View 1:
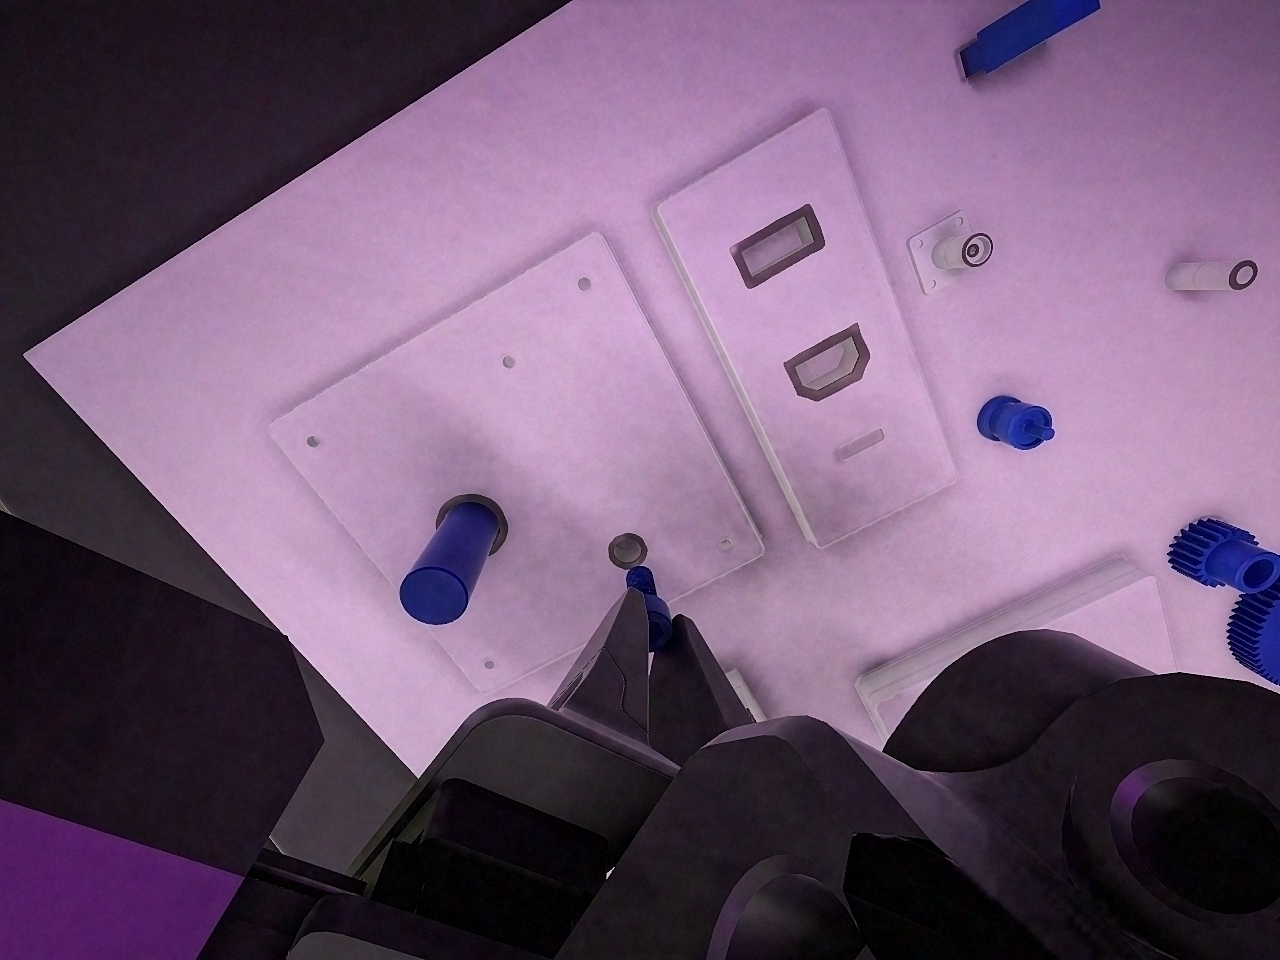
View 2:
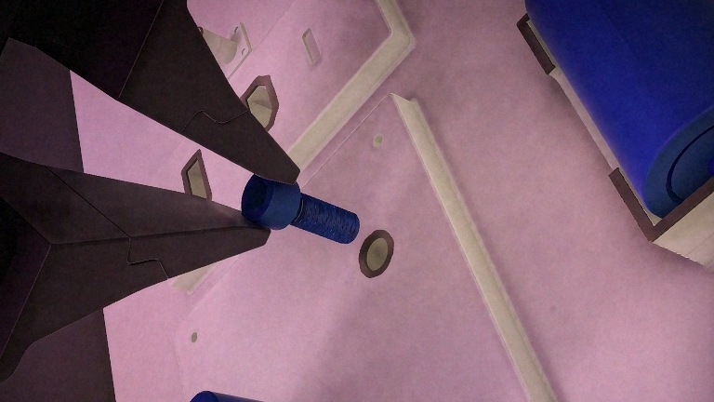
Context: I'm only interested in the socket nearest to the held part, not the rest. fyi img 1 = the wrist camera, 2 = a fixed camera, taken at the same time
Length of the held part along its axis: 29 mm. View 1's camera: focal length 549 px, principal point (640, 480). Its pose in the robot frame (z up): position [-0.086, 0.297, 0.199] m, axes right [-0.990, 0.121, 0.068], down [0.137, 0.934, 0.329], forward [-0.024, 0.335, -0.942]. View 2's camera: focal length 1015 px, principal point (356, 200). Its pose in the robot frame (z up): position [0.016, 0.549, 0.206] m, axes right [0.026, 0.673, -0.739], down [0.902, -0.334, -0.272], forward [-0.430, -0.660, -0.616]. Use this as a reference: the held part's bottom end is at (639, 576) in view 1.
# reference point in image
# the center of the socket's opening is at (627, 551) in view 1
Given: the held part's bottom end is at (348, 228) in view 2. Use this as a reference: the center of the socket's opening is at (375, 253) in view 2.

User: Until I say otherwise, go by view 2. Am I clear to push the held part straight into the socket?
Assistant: Not yet. Move the held part 3.8 mm toward the bottom of the picture and 1.2 mm away from the viewer. Then guide it straight in.
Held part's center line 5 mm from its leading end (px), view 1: (640, 585)
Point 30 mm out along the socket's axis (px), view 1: (632, 601)
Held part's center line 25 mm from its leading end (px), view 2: (268, 200)
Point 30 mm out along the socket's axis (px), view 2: (283, 223)
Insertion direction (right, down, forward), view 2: [0.74, 0.27, 0.62]
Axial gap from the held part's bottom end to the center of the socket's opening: 11.9 mm
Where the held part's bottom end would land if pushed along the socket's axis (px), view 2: (383, 240)
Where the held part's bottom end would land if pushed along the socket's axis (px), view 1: (636, 558)

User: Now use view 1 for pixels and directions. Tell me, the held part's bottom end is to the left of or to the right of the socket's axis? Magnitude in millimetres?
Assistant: Right, 2.7 mm
